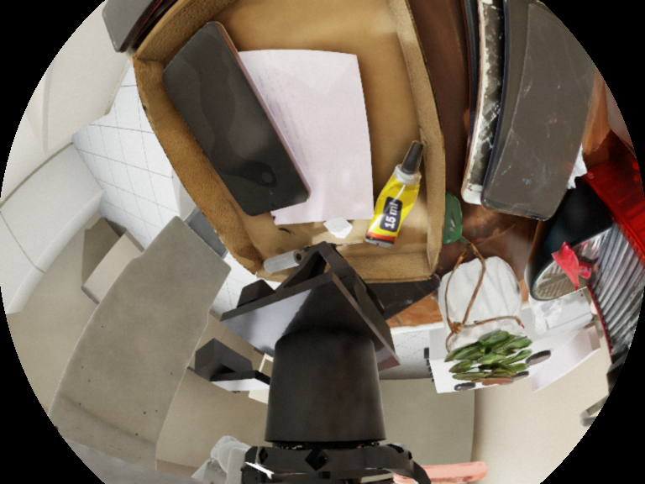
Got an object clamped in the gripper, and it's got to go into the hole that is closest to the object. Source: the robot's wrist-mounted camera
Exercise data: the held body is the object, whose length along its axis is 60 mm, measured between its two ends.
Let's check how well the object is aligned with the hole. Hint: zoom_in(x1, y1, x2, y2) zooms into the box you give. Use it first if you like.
zoom_in(250, 210, 350, 310)
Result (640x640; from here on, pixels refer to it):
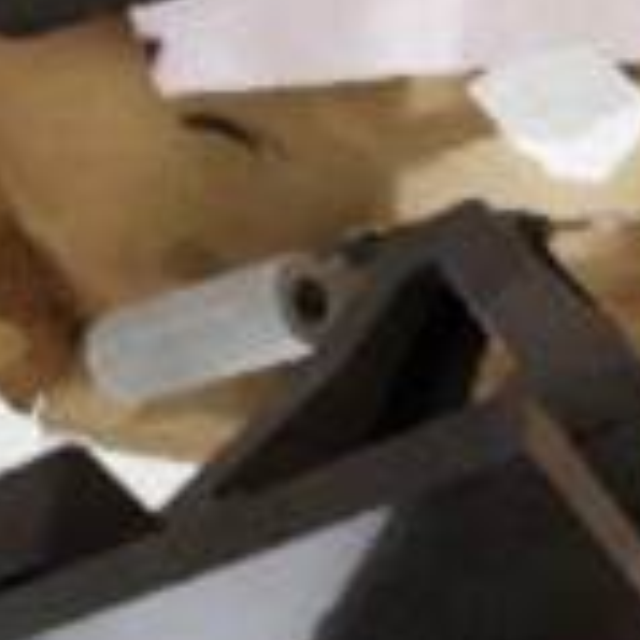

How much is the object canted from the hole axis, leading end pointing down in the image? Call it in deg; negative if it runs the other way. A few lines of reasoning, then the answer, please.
Leading end at (355, 251)
30 mm back along its center line: (521, 229)
If it were straight, that would be at (524, 196)
The difference has a component of 30.9 px down in the image
At about 7.36 px/mm, that's 30.9 / 7.36 = 4.2 mm
Its tail end leans asin(4.2 / 30) = 8° that way, so its leading end points up in the image
=> -8

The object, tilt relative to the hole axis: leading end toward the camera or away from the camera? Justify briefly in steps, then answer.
If it were straight, the object would be seen about 54° from end-on
It's seen about 49° from end-on
Its tail end leans 54 - 49 = 5° toward the camera, so its leading end points away from the camera
=> Away

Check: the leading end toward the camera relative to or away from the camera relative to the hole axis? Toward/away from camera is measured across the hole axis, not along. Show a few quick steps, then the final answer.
Leading end at (355, 251), hole at (310, 300)
Gap along the axis ≈ 4.8 mm
Pushed straight in, it lands at (330, 259)
Its miss has a component of 31.6 px away from the camera
Scale that way ≈ 4.14 px/mm
Offset = 31.6 / 4.14 = 7.6 mm
=> Away
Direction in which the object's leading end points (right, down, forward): [-0.79, 0.12, 0.60]
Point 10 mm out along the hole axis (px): (363, 283)
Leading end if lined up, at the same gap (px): (335, 292)
